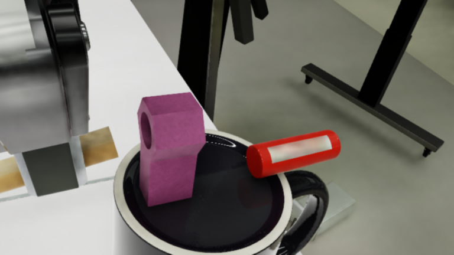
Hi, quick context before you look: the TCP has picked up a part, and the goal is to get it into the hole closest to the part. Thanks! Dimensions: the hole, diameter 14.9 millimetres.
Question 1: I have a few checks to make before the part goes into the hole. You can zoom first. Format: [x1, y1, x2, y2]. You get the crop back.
[0, 5, 250, 255]
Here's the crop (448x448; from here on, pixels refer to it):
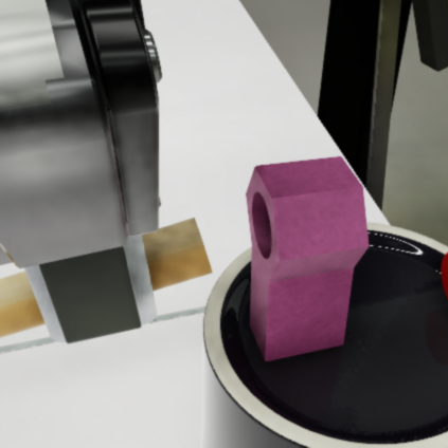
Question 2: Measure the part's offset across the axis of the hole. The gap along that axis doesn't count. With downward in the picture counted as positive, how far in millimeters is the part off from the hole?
+2.5 mm
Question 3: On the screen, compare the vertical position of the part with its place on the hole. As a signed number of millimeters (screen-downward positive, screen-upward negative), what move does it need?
-2.5 mm
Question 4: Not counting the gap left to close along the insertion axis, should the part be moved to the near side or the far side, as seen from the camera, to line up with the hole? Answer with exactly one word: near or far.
near
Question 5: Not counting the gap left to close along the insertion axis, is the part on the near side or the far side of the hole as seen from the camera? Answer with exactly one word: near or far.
far
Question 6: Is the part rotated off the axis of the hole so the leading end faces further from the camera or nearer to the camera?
nearer
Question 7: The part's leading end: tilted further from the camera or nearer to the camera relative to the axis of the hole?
nearer
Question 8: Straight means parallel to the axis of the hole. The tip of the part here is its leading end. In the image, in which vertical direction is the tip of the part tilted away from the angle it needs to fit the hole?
Up
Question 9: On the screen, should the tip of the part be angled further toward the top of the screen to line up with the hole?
No
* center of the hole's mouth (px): (261, 225)
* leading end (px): (203, 245)
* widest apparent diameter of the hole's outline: 68 px
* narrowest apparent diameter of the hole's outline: 17 px
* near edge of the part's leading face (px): (204, 246)
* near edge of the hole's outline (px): (270, 223)
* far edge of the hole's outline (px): (253, 226)
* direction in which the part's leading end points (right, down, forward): [0.91, -0.30, 0.27]
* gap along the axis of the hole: 11.5 mm
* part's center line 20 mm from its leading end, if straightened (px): (108, 259)
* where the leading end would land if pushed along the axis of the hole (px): (253, 237)
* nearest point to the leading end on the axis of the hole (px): (209, 232)
